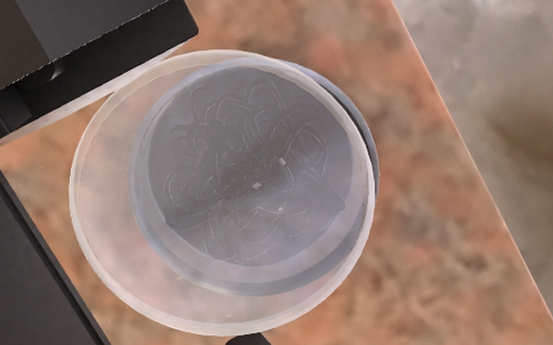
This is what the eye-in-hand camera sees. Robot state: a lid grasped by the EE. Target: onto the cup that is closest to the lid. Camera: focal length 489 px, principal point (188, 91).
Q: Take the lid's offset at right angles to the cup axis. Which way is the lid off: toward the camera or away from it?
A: Toward the camera, 4.3 mm.

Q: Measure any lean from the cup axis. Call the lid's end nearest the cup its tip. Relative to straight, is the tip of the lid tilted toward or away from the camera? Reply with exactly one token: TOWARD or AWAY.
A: TOWARD

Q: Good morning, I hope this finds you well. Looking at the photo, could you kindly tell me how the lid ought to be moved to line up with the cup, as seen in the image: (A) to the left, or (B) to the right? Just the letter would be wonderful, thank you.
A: B
